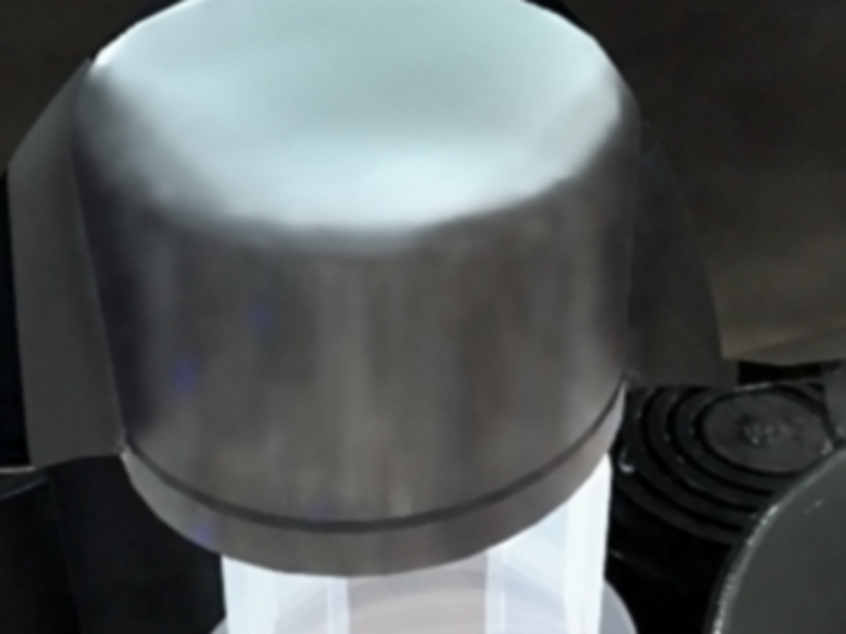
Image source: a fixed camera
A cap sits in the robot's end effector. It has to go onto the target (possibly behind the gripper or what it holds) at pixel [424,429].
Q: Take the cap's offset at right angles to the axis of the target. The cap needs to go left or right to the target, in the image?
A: Right

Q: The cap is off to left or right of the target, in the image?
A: Left

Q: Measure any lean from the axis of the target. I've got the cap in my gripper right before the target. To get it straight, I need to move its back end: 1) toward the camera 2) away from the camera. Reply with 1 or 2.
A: 2

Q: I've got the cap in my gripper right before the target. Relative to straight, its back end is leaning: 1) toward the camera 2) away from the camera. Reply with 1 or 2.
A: 1
